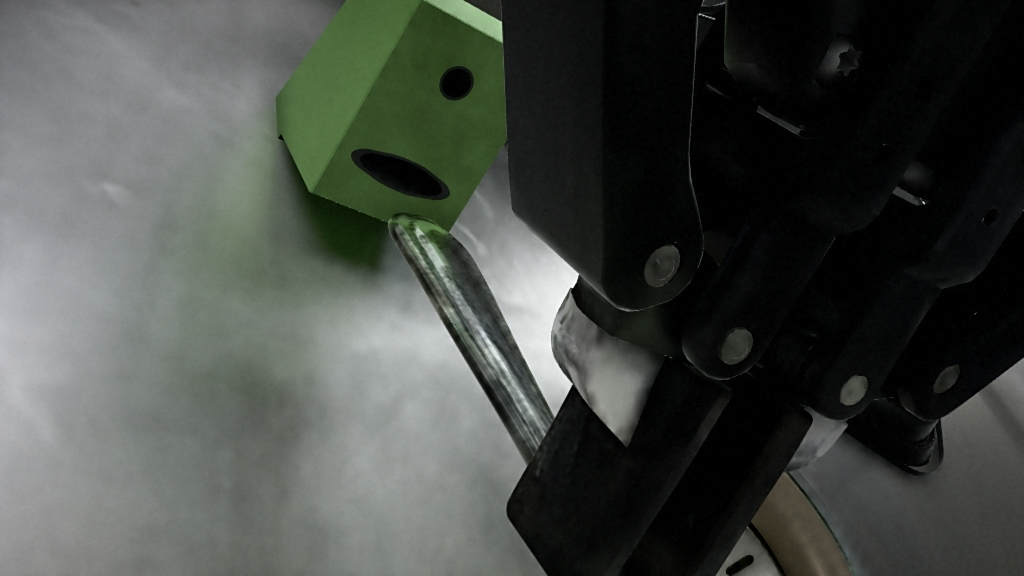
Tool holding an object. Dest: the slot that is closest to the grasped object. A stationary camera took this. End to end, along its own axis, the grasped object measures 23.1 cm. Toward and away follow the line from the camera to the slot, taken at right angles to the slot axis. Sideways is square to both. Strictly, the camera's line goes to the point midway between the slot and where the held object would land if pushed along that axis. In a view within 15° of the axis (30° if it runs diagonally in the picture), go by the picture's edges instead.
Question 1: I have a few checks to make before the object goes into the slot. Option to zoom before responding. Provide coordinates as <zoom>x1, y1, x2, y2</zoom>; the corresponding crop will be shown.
<zoom>240, 60, 610, 430</zoom>
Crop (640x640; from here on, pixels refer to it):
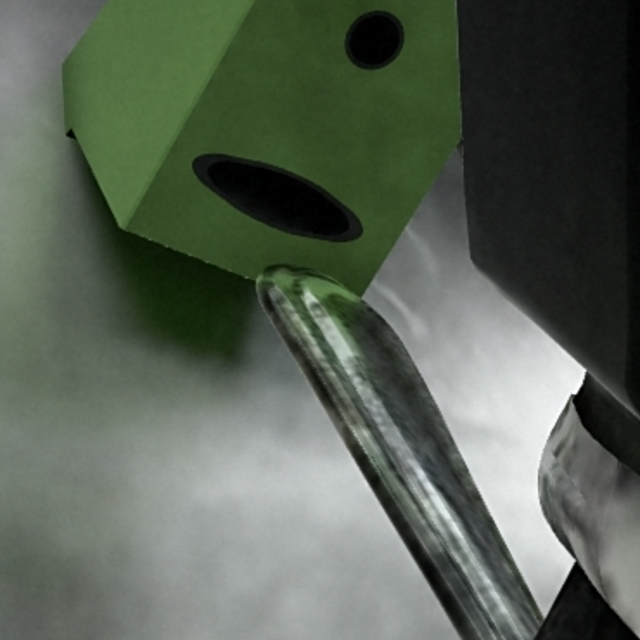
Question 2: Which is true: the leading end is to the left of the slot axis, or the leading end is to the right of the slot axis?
Left
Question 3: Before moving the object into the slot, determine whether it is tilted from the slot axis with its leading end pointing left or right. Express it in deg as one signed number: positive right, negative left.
2
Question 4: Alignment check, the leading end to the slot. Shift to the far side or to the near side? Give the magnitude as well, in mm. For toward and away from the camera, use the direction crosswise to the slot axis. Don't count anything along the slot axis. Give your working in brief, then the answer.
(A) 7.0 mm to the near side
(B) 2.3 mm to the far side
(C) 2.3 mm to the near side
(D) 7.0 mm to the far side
Leading end at (309, 275), slot at (280, 199)
Gap along the axis ≈ 15.9 mm
Pushed straight in, it lands at (274, 220)
Its miss has a component of 14.7 px to the far side
Scale that way ≈ 6.26 px/mm
Offset = 14.7 / 6.26 = 2.3 mm
So: C
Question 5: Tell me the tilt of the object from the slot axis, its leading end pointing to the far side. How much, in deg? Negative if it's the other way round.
-2
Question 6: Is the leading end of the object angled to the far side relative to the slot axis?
No
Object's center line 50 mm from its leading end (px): (438, 514)
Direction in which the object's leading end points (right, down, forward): [-0.35, -0.57, 0.74]
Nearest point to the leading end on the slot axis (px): (315, 254)
